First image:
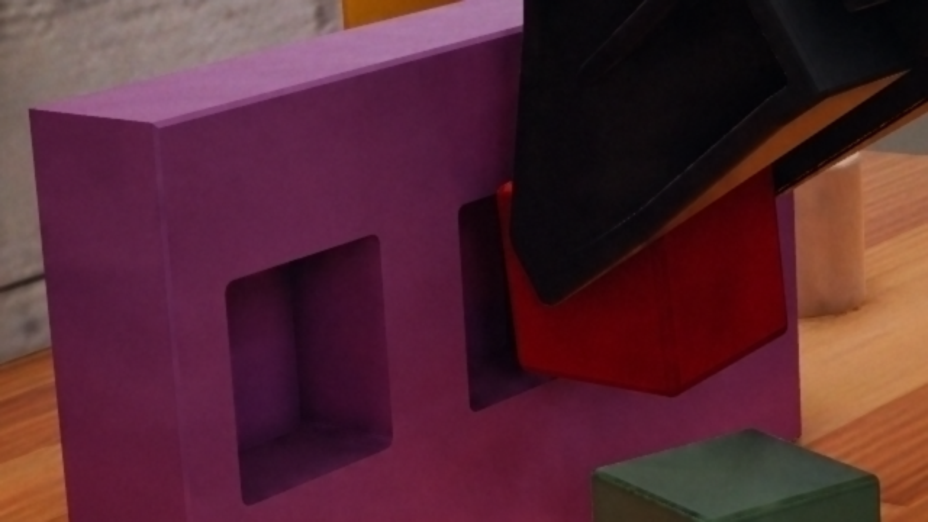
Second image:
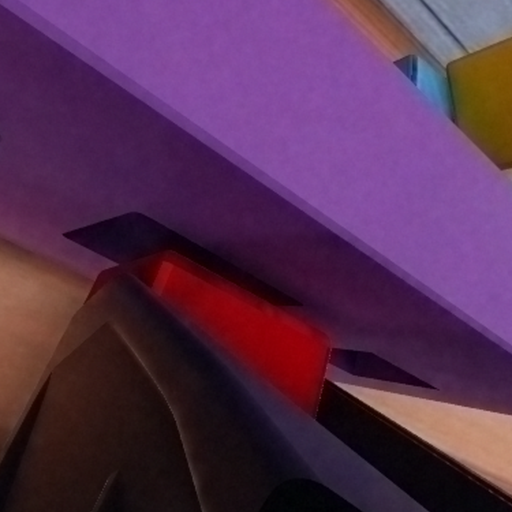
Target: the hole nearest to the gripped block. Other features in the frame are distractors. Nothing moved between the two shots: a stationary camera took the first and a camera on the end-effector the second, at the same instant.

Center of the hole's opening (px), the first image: (529, 286)
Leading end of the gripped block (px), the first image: (565, 250)
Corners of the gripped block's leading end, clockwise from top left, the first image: (490, 186), (613, 130), (635, 309), (516, 373)
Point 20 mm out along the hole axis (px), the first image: (636, 302)
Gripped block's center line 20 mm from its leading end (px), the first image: (670, 264)
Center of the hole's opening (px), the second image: (174, 267)
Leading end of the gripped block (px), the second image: (208, 298)
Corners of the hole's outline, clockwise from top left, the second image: (59, 234), (136, 210), (307, 306), (197, 303)
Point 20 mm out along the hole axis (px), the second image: (124, 396)
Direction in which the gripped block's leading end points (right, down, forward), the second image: [0.32, -0.81, 0.49]
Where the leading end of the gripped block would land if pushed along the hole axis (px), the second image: (214, 279)
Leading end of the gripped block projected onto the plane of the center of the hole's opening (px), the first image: (549, 247)
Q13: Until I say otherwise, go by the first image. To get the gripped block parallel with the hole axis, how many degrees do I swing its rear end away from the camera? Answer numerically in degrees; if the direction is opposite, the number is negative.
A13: 2
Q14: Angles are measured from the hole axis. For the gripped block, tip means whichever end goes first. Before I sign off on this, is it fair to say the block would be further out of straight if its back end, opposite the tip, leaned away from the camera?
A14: No
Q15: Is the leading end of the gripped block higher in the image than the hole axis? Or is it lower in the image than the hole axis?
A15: Higher
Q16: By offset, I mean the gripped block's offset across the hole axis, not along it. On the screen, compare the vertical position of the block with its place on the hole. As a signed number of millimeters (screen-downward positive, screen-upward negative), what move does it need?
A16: +6 mm
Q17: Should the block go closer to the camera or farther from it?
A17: Closer
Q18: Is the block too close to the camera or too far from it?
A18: Too far
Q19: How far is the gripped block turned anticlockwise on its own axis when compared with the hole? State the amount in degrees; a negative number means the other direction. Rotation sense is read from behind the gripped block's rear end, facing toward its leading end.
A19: 6
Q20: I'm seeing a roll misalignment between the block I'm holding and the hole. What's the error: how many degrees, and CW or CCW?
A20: 6° CCW
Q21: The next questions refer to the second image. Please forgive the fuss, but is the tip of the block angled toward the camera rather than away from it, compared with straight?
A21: No
